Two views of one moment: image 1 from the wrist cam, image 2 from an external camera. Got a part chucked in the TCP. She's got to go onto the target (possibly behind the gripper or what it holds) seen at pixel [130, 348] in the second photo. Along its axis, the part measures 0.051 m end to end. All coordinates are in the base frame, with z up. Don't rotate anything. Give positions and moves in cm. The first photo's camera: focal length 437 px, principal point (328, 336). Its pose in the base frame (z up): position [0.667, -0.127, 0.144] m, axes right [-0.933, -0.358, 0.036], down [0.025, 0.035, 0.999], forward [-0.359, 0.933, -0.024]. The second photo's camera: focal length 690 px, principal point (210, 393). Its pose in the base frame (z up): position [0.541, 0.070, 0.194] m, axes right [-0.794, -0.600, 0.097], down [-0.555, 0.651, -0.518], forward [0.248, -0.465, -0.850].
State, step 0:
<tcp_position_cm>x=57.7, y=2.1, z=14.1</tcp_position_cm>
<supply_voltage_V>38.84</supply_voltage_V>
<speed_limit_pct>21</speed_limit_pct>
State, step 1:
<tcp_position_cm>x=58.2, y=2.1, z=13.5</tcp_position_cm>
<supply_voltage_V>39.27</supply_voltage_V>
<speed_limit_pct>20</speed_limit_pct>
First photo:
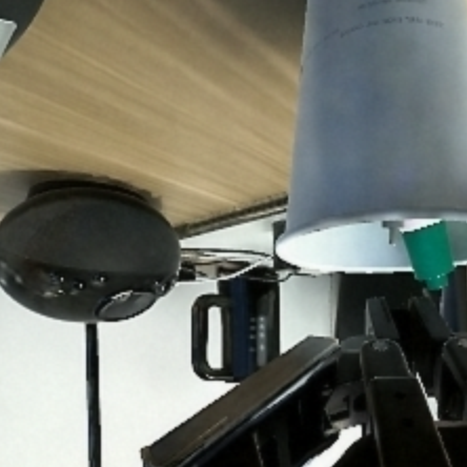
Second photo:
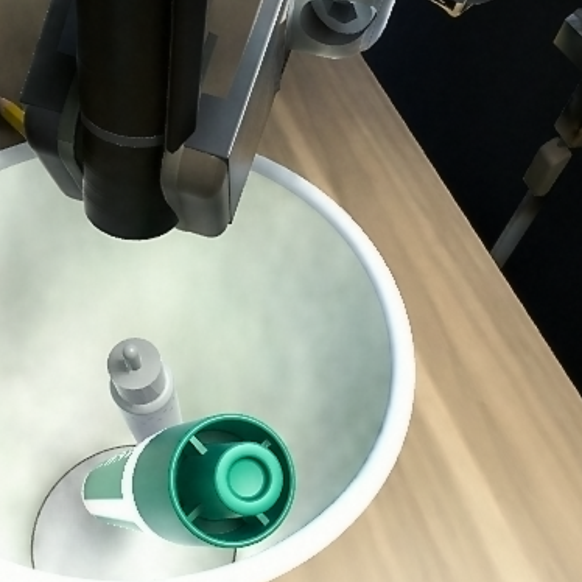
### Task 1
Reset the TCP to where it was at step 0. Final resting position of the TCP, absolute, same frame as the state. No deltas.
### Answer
x=57.7, y=2.1, z=14.1
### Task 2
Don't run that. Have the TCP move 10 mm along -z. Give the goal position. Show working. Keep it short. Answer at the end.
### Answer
Now at x=58.2, y=2.1, z=13.5
Move by x=0.0, y=0.0, z=-1.0
x: 58.2 + 0.0 = 58.2
y: 2.1 + 0.0 = 2.1
z: 13.5 - 1.0 = 12.5
Answer: x=58.2, y=2.1, z=12.5
